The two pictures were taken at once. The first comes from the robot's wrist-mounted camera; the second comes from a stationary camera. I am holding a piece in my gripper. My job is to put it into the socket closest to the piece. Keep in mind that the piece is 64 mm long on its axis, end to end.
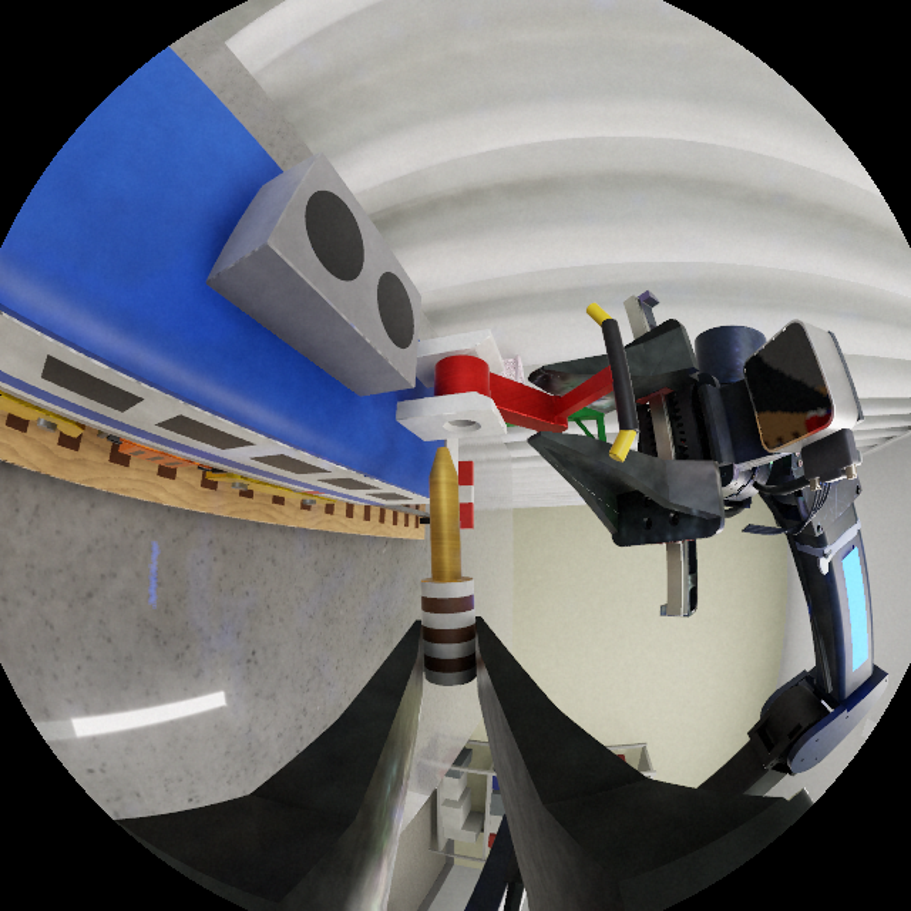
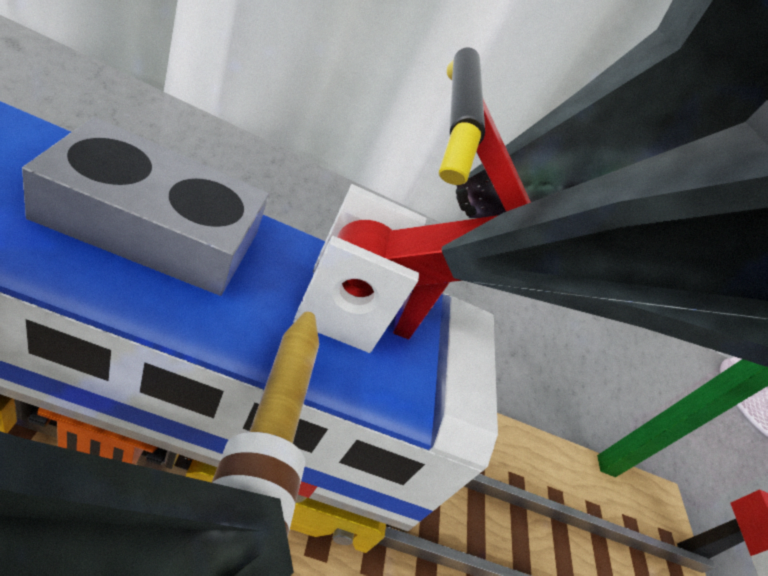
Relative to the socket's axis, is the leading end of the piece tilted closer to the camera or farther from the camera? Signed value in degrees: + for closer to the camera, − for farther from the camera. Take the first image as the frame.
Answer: 0.3
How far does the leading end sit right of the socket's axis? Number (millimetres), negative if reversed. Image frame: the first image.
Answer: -5.5
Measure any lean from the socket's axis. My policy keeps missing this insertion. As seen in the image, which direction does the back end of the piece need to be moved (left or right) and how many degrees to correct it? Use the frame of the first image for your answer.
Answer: Left, 3.9 degrees
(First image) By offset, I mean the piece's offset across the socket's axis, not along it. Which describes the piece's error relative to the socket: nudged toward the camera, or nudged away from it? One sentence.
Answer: It's nudged toward the camera.
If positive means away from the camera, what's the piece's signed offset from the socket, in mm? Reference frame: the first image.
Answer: -7.4 mm
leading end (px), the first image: (442, 448)
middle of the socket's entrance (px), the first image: (462, 425)
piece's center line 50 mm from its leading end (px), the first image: (448, 631)
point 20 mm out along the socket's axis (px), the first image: (460, 490)
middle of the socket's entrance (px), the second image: (356, 295)
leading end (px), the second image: (308, 316)
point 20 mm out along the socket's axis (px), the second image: (338, 359)
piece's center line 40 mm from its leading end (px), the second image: (258, 478)
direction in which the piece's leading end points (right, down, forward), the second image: [0.10, -0.63, 0.77]
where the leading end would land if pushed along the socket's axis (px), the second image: (318, 288)
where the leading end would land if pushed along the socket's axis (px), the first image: (444, 416)
